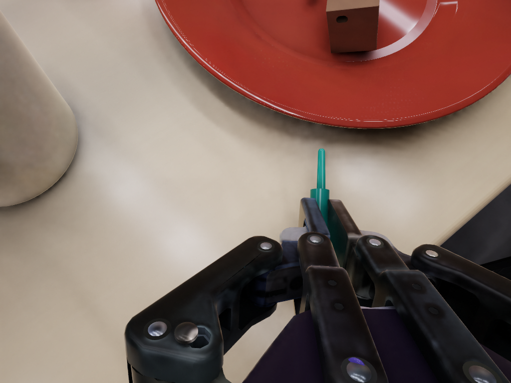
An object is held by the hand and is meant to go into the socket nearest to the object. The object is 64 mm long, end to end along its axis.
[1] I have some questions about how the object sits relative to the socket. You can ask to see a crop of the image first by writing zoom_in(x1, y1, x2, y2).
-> zoom_in(150, 0, 440, 290)
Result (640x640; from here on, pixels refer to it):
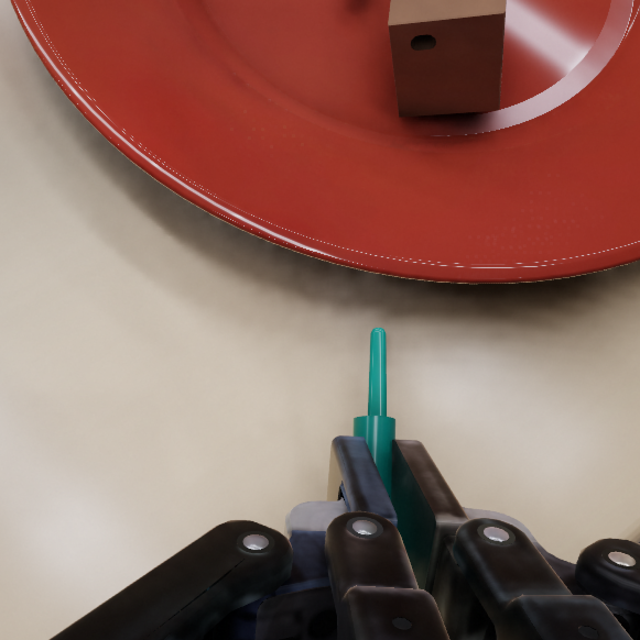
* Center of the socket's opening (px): [423, 42]
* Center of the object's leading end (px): [378, 328]
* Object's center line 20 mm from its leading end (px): [377, 411]
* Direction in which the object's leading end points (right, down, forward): [0.05, -0.98, 0.18]
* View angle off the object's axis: 72°
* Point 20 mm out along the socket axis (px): [417, 104]
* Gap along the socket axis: 83.9 mm
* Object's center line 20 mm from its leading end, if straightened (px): [369, 408]
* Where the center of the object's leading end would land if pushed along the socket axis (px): [409, 43]
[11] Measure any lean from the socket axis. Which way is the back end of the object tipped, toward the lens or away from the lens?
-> Away from the lens
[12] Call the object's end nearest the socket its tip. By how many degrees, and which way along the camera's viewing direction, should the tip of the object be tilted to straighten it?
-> 7° away from the camera
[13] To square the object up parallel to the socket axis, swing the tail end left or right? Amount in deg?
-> 5° left
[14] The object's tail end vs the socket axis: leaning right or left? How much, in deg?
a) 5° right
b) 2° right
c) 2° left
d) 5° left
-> a
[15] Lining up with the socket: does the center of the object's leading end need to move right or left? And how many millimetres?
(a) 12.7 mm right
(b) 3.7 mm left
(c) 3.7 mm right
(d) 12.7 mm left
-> c
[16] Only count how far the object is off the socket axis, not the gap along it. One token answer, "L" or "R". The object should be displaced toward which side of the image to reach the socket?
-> R
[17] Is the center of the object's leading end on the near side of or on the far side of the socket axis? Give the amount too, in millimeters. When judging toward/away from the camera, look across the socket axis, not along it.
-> 0.3 mm to the far side
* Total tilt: 9°
